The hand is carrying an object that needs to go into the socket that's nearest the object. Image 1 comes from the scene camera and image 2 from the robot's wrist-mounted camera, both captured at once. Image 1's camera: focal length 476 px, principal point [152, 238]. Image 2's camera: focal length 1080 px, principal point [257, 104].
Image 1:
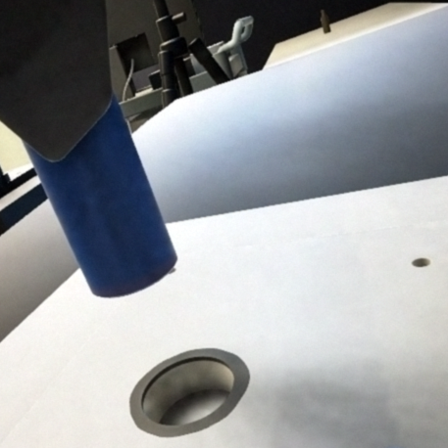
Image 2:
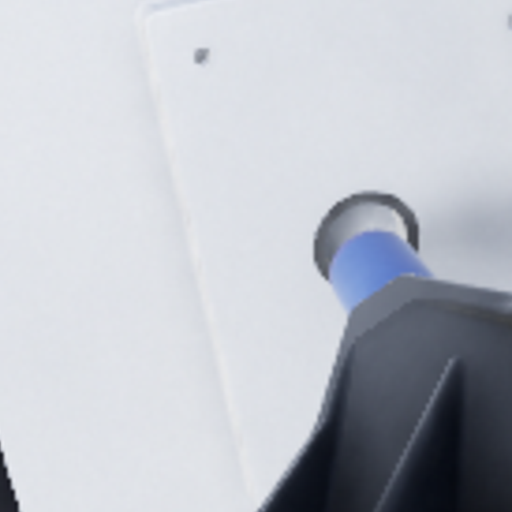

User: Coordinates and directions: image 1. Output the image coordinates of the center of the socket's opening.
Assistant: [186, 388]

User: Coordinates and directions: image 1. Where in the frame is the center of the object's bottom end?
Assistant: [134, 274]

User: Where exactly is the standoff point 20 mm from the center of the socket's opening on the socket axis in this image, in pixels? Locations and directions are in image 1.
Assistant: [147, 293]

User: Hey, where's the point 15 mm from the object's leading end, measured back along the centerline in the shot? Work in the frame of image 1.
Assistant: [101, 195]

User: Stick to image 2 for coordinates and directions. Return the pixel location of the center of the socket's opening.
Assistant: [366, 244]

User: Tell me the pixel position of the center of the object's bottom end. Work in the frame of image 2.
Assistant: [372, 271]

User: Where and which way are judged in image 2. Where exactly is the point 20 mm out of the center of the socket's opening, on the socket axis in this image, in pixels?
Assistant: [396, 283]

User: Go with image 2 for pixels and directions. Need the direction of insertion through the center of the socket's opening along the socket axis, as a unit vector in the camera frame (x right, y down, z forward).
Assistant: [-0.18, -0.24, 0.95]

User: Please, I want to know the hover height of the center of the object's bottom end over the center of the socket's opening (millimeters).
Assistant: 21

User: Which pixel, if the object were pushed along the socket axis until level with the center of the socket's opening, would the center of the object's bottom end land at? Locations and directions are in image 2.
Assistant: [342, 229]

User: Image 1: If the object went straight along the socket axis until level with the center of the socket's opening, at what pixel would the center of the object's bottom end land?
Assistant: [175, 370]

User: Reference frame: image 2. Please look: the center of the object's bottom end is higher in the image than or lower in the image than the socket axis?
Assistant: Higher

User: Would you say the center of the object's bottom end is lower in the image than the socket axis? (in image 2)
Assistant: No

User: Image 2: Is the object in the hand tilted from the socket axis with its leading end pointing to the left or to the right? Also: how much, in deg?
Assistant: 0.7 degrees right
